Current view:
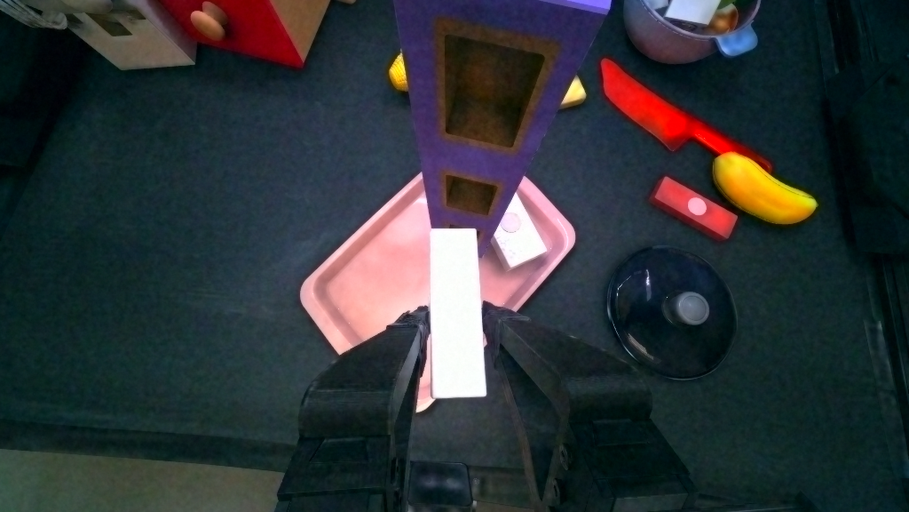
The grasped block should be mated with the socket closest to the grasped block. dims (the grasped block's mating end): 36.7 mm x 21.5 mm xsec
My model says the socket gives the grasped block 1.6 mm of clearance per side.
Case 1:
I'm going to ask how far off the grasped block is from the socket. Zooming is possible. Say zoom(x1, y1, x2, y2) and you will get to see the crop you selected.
zoom(290, 90, 610, 410)
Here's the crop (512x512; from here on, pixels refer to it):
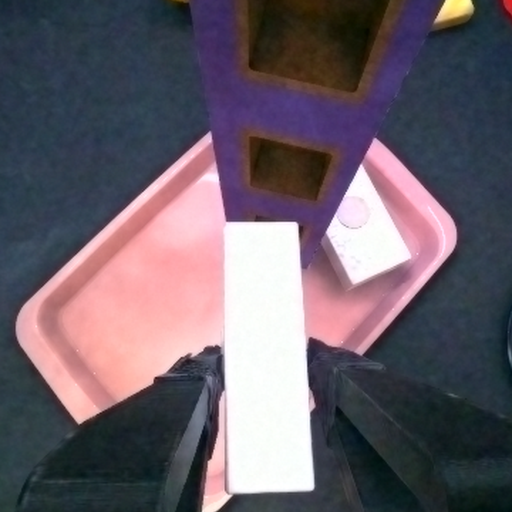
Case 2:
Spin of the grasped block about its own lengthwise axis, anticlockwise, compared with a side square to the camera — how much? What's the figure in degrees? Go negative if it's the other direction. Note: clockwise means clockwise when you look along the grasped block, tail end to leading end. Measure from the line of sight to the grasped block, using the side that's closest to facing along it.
-3.1
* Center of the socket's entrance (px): [286, 172]
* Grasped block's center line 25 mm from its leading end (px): [260, 322]
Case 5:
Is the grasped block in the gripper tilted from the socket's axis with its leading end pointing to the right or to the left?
Left
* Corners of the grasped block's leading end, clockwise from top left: [223, 221], [298, 220], [286, 265], [225, 266]
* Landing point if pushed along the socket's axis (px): [276, 172]
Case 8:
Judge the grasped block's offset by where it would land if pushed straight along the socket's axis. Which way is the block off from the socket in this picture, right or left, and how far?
Left, 3.1 mm
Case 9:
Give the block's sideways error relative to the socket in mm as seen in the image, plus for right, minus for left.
-3.1 mm
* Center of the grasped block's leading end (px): [258, 245]
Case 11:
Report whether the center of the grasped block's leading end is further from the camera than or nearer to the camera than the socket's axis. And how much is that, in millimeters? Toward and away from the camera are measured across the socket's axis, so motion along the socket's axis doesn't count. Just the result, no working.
2.3 mm further
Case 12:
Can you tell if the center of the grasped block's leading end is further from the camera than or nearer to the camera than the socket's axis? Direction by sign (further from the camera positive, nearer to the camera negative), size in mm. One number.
+2.3
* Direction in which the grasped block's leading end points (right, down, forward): [-0.03, -0.94, 0.35]
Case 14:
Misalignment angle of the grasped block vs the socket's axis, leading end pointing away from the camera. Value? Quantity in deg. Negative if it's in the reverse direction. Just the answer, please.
+9.2
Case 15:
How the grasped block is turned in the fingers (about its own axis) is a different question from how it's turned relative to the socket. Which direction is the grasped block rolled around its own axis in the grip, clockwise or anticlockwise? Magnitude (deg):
0.8° anticlockwise
